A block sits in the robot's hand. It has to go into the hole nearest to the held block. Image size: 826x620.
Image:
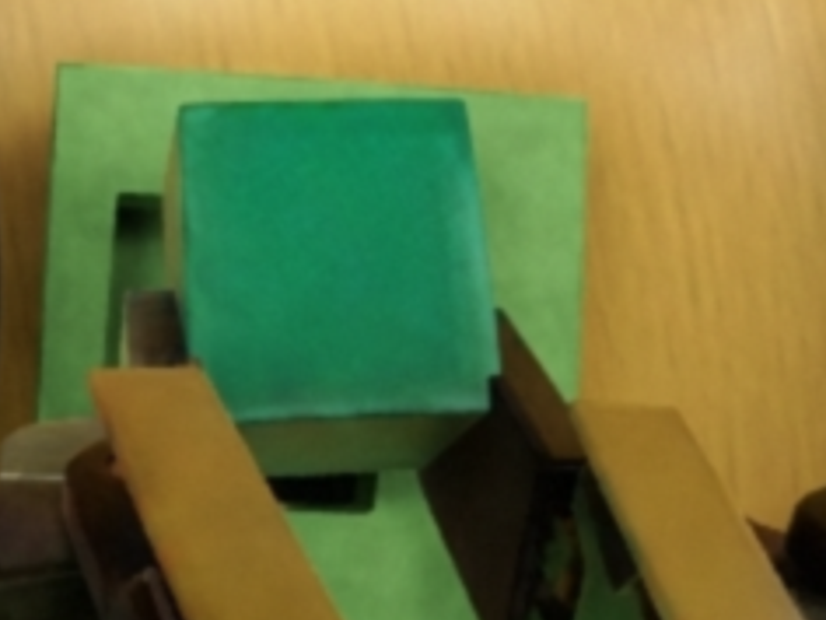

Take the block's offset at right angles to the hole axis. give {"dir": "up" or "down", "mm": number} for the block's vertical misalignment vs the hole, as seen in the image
{"dir": "up", "mm": 2.7}

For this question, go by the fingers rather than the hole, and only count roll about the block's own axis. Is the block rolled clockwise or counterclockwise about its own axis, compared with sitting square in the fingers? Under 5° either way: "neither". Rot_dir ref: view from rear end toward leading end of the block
neither

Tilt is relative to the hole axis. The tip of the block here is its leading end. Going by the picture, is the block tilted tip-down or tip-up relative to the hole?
tip-down

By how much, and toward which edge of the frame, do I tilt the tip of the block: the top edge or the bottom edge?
16° toward the top edge

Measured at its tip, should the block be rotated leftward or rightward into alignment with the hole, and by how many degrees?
Rightward, 2°

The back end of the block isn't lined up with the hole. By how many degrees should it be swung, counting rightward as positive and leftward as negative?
-2°

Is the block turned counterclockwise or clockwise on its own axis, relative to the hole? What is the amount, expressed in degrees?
counterclockwise, 5°

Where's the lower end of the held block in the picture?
(300, 329)

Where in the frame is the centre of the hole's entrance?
(245, 354)

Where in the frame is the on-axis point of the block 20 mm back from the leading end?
(329, 268)

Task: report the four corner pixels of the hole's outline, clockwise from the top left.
(112, 190), (392, 208), (376, 517), (93, 502)

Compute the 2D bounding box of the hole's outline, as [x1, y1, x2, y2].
[93, 190, 392, 517]

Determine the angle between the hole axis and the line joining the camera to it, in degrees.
6°

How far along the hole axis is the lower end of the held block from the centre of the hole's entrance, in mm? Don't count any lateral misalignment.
Can't tell exactly when looking along the axis: about 0 to 10 mm. A side view would help.

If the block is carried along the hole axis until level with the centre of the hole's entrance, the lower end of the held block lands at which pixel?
(292, 331)

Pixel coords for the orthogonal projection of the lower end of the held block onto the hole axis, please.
(251, 352)

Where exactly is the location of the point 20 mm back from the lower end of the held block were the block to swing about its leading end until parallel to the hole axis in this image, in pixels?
(325, 321)
